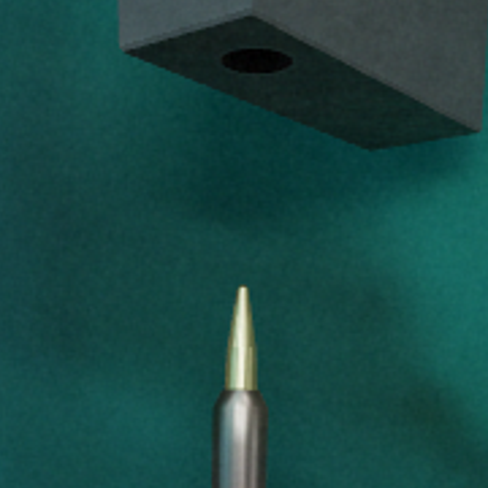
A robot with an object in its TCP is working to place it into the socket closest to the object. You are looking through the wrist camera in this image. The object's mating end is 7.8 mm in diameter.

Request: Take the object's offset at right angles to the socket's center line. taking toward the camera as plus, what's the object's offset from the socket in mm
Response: -2 mm
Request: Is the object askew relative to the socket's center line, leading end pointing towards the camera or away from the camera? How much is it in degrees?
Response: 1 degree away
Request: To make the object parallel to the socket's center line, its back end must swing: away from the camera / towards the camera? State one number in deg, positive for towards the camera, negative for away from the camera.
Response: -1
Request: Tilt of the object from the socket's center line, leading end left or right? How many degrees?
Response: 1 degree right
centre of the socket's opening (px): (256, 61)
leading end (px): (242, 284)
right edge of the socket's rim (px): (292, 62)
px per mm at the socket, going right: 7.9
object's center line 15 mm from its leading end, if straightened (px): (242, 398)
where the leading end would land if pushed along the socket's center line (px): (244, 67)
